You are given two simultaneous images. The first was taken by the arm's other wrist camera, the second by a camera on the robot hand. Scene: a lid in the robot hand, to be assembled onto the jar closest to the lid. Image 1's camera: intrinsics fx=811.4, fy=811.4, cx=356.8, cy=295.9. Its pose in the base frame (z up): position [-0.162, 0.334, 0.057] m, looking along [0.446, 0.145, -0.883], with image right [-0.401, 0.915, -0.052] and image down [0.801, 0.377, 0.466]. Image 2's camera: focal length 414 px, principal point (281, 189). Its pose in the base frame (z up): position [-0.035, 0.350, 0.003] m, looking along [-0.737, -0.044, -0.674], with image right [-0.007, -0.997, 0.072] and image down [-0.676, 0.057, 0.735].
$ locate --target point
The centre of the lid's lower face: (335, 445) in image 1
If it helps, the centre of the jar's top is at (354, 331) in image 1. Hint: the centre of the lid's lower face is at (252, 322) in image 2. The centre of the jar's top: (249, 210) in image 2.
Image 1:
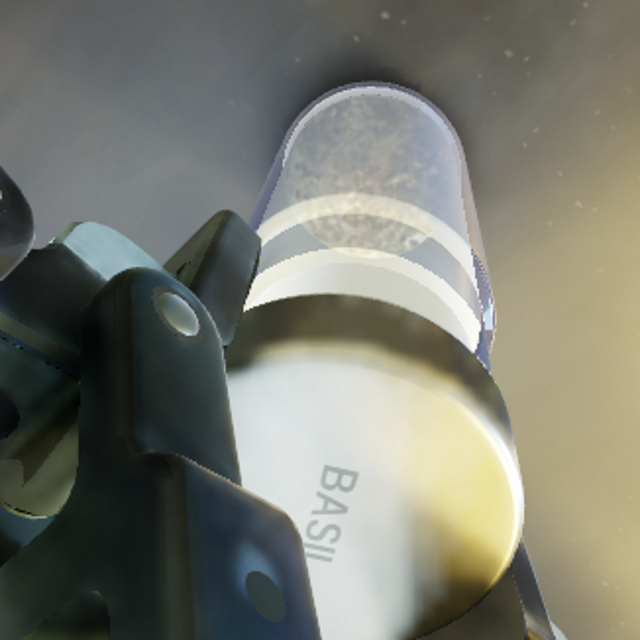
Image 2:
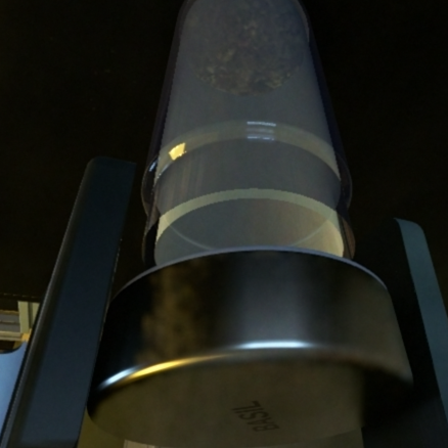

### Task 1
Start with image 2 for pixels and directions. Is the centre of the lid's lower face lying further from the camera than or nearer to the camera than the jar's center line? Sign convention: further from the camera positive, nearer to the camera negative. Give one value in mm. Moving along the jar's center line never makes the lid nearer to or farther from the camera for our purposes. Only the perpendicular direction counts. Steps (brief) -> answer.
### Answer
Image 2: leading end at (252, 322), jar at (249, 210)
Image 1: leading end at (335, 445), jar at (354, 331)
Let g be the gap along the axis, d the offset away from image 2's camera, and s the offset to the right in image 2
s ≈ 0.1 mm
In image 2 it looks 18.3 mm out along the axis: 0.77 g + 0.64 d = 18.3
In image 1 it looks 14.8 mm out along the axis: 0.51 g - 0.81 d - 0.31 s = 14.8
Solving: g = 25.6 mm, d = -2.2 mm
Final answer: -2.2

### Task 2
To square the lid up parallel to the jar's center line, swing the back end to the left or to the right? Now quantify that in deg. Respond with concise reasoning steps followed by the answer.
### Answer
Leading end at (252, 322)
10 mm back along its center line: (255, 387)
If it were straight, that would be at (254, 387)
The difference has a component of 0.5 px to the right
At about 6.84 px/mm, that's 0.5 / 6.84 = 0.1 mm
Its back end leans asin(0.1 / 10) = 1° that way, so its leading end points to the left
Final answer: Left, 1°

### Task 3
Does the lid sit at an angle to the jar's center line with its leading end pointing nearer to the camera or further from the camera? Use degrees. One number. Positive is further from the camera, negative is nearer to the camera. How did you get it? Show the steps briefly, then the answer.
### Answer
Leading end at (252, 322)
10 mm back along its center line: (255, 387)
If it were straight, that would be at (254, 387)
The difference has a component of 0.2 px further from the camera
At about 2.22 px/mm, that's 0.2 / 2.22 = 0.1 mm
Its back end leans asin(0.1 / 10) = 1° that way, so its leading end points nearer to the camera
Final answer: -1
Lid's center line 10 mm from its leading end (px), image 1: (329, 498)
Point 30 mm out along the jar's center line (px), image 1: (341, 455)
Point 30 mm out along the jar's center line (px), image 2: (253, 355)
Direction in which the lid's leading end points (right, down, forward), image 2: [-0.08, -0.74, 0.67]
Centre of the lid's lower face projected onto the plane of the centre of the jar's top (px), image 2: (249, 203)
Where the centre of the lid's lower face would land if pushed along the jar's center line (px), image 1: (348, 342)
